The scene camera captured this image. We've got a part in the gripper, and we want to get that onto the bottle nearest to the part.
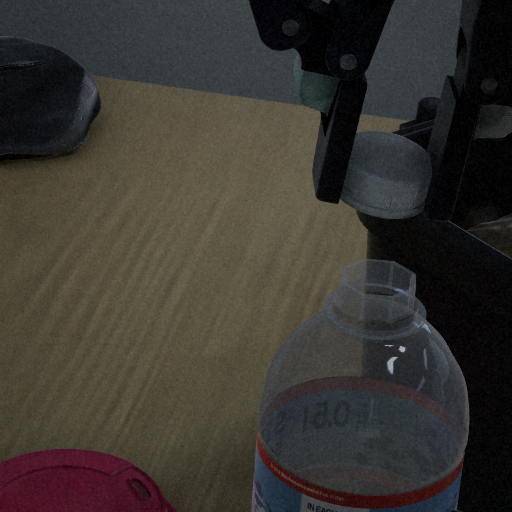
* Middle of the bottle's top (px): [378, 278]
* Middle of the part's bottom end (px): [378, 190]
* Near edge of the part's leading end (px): [375, 217]
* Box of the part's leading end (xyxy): [330, 163, 427, 219]
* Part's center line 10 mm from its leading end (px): [386, 162]
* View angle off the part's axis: 59°
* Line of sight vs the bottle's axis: 60°
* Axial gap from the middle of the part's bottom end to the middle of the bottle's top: 26.2 mm
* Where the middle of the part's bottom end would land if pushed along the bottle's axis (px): [370, 269]
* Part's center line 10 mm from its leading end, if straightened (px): [381, 160]
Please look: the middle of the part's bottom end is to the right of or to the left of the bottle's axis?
Left
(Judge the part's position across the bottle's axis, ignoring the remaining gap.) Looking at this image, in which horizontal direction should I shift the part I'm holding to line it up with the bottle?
To the right.
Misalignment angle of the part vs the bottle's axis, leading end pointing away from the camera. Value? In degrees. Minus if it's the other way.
+4
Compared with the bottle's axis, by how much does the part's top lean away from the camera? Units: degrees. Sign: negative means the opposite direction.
-4
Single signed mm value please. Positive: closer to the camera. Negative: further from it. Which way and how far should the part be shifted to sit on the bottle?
4.8
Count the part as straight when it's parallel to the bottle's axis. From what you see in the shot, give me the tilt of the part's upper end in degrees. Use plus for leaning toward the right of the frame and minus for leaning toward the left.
8°
